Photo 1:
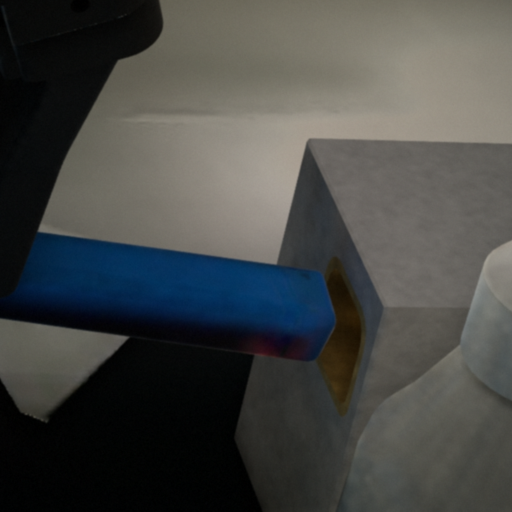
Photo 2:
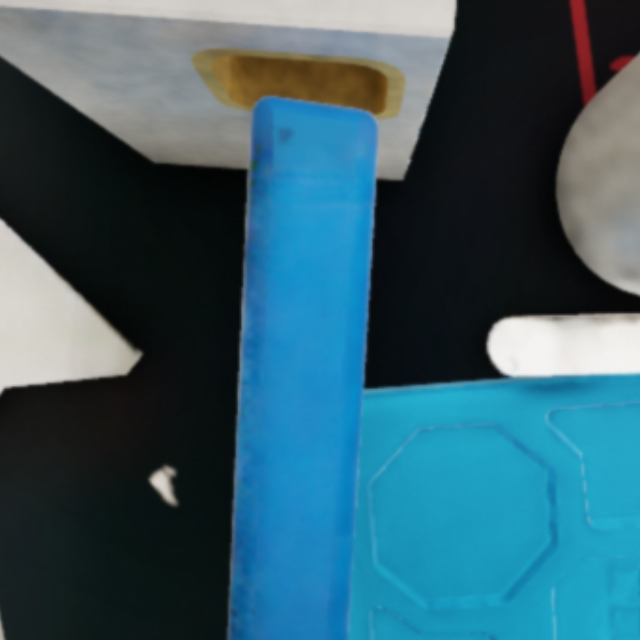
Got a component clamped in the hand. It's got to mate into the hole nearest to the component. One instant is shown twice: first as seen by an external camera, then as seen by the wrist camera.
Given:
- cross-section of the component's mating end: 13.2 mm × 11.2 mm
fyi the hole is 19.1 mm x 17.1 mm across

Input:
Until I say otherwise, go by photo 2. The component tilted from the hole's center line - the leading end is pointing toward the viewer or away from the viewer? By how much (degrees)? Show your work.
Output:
Leading end at (314, 115)
50 mm back along its center line: (289, 593)
If it were straight, that would be at (285, 566)
The difference has a component of 32.7 px toward the viewer
At about 3.98 px/mm, that's 32.7 / 3.98 = 8.2 mm
Its tail end leans asin(8.2 / 50) = 9° that way, so its leading end points away from the viewer
Answer: 9° away

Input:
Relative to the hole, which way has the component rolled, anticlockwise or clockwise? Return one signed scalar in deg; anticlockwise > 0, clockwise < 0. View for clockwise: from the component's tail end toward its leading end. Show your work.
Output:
Across its leading end, its midline runs from (254, 109) to (374, 121)
Matched to the hole, that would run from (254, 112) to (374, 118)
So it's rolled about 7° clockwise
Answer: -7

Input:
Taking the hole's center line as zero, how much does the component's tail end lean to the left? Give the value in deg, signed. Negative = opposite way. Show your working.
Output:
Leading end at (314, 115)
50 mm back along its center line: (289, 593)
If it were straight, that would be at (285, 566)
The difference has a component of 3.9 px to the right
At about 9.23 px/mm, that's 3.9 / 9.23 = 0.4 mm
Its tail end leans asin(0.4 / 50) = 0° that way
Answer: 0

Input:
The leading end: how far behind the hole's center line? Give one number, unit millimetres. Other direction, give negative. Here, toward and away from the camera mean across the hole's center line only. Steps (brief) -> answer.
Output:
Photo 2: leading end at (314, 115), hole at (303, 88)
Photo 1: leading end at (323, 316), hole at (338, 334)
Let g be the gap along the axis, d the offset away from photo 2's camera, and s the offset to the right in photo 2
s ≈ 1.4 mm
In photo 2 it looks 2.5 mm out along the axis: 0.95 g + 0.3 d = 2.5
In photo 1 it looks -2.8 mm across the axis (down is positive): 0.73 d + 0.68 s = -2.8
Solving: g = 4.3 mm, d = -5.1 mm
Answer: -5.1

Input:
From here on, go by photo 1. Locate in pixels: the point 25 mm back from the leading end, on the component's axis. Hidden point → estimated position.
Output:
(184, 297)

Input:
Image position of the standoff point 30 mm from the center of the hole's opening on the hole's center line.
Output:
(163, 332)

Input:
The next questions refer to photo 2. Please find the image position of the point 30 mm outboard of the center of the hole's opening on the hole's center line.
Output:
(287, 352)

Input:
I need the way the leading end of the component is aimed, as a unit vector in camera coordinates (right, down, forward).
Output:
[0.05, -1.00, 0.05]

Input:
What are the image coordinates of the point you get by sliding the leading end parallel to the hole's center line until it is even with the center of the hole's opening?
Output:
(317, 73)

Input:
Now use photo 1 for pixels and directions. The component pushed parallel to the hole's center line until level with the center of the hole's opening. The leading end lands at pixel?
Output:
(347, 317)

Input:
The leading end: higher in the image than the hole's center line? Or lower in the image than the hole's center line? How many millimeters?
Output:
2.8 mm higher

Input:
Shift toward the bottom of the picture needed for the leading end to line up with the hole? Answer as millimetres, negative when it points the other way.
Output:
2.8
